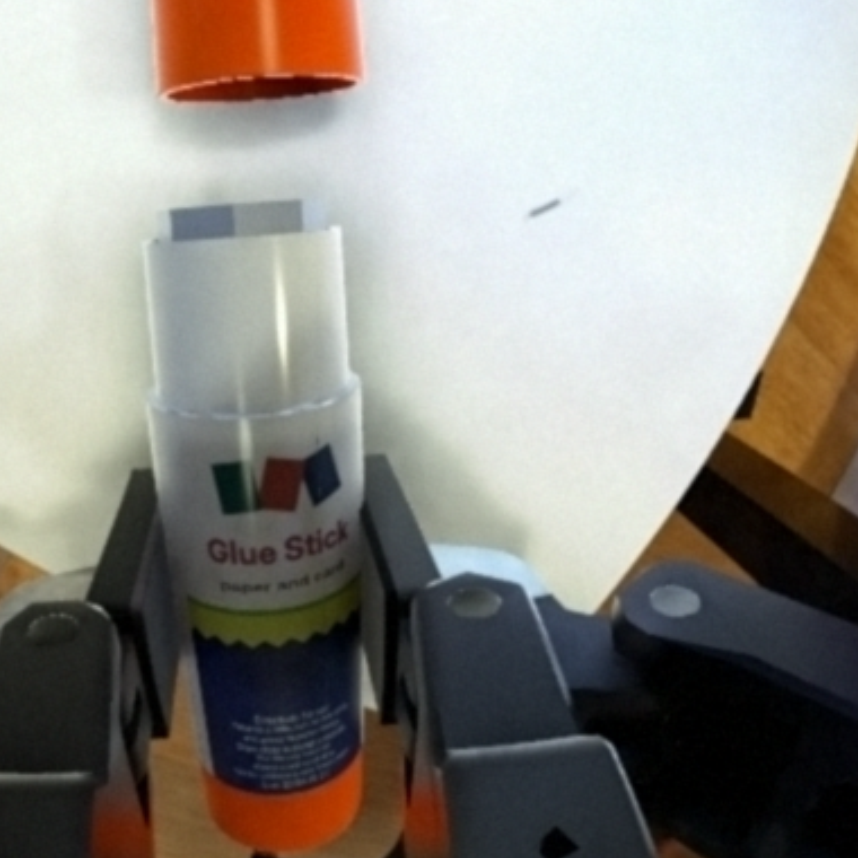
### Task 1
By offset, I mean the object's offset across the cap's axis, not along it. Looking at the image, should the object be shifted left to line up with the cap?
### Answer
No

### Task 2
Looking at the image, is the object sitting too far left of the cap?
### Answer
Yes

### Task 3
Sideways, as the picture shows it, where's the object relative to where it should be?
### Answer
Too far left

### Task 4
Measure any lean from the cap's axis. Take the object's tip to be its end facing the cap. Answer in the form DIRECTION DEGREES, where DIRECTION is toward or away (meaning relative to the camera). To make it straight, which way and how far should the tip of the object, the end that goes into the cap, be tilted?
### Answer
toward 4

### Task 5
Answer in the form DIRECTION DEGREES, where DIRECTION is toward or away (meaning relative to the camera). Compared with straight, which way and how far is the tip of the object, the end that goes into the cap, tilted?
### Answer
away 4
